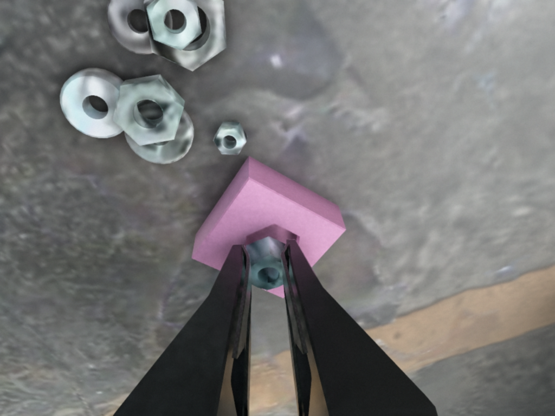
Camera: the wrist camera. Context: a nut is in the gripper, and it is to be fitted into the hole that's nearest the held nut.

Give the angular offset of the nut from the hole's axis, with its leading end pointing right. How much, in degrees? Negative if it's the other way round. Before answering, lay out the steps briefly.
Leading end at (267, 253)
10 mm back along its center line: (268, 272)
If it were straight, that would be at (268, 271)
The difference has a component of 0.1 px right
At about 2.82 px/mm, that's 0.1 / 2.82 = 0.0 mm
Its rear end leans asin(0.0 / 10) = 0° that way
Answer: 0

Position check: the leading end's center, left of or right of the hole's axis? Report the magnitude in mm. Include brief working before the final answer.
Leading end at (267, 253), hole at (272, 248)
Gap along the axis ≈ 2.6 mm
Pushed straight in, it lands at (267, 248)
Its miss has a component of 5.0 px left
Scale that way ≈ 2.63 px/mm
Offset = 5.0 / 2.63 = 1.9 mm
Answer: left, 1.9 mm

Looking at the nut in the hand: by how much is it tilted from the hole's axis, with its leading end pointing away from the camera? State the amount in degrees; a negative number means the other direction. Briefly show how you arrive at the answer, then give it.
Leading end at (267, 253)
10 mm back along its center line: (268, 272)
If it were straight, that would be at (268, 271)
The difference has a component of 1.8 px away from the camera
At about 2.1 px/mm, that's 1.8 / 2.1 = 0.9 mm
Its rear end leans asin(0.9 / 10) = 5° that way, so its leading end points toward the camera
Answer: -5
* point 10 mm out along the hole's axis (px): (273, 266)
